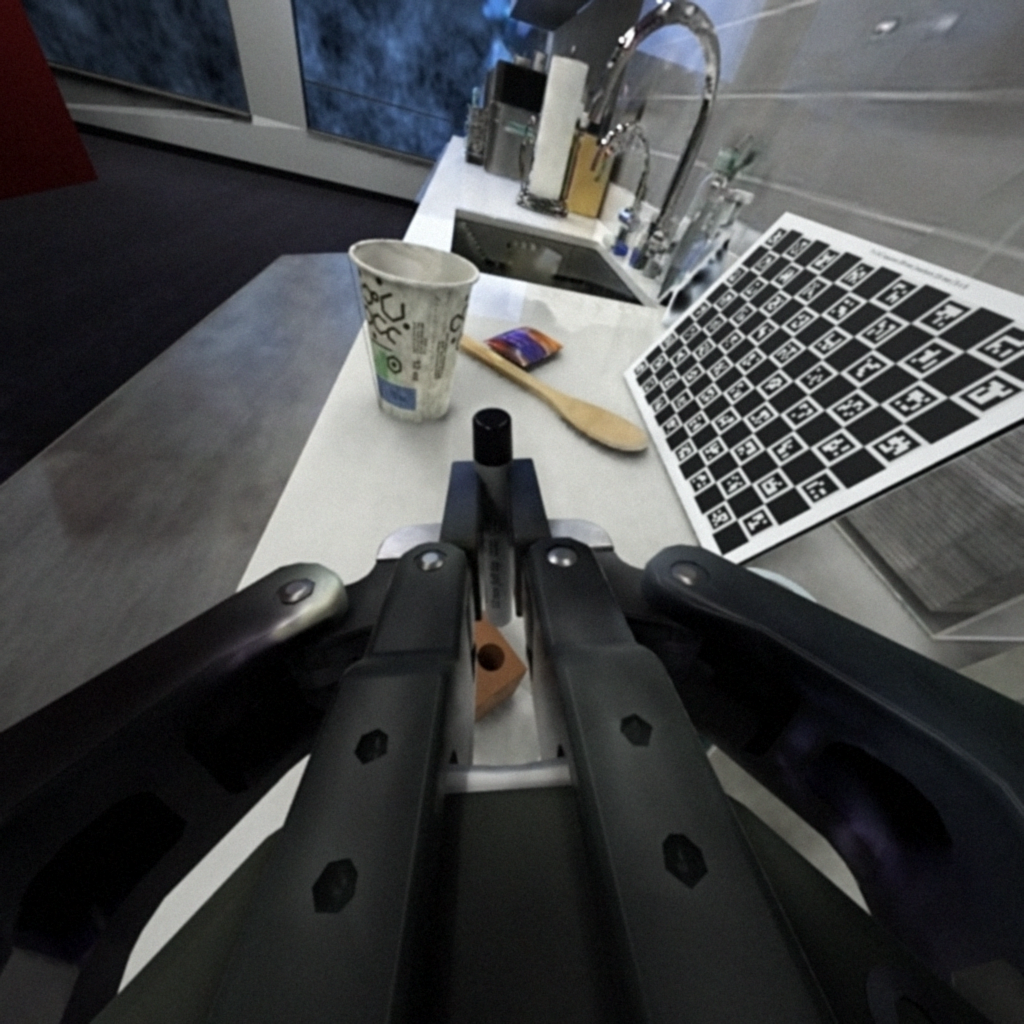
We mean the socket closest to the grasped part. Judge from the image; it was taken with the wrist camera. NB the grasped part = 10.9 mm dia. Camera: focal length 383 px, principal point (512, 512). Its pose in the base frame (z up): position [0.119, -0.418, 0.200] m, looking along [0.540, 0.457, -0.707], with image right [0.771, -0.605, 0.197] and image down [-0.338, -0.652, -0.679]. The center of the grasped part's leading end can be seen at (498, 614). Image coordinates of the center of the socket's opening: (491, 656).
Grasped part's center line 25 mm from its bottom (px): (497, 578)
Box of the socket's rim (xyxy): [477, 643, 504, 671]
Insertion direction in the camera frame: [-0.20, 0.68, 0.71]
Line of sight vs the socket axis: 24°
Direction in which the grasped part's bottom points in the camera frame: [-0.01, 0.69, 0.72]
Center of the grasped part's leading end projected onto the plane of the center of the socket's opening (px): (486, 648)
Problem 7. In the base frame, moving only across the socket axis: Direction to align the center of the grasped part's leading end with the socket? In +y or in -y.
-y
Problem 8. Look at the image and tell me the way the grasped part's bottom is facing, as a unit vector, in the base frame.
[0.15, -0.11, -0.98]
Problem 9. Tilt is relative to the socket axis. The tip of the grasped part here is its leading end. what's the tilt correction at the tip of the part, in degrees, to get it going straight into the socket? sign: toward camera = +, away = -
+4°
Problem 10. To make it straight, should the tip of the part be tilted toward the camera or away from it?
The tip should be tilted 4° toward the camera.
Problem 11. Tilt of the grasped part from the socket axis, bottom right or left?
Right
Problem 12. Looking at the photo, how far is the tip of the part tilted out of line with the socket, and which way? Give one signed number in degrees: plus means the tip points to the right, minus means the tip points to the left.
10°
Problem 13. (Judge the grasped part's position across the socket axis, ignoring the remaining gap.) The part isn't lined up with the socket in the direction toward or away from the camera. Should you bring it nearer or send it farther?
Nearer
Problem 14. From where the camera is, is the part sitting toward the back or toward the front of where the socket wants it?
back
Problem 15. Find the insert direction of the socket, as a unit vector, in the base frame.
[0.00, 0.00, -1.00]
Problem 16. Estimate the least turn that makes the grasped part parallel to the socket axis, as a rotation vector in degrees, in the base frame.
[7, 9, 0]
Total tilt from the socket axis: 11°
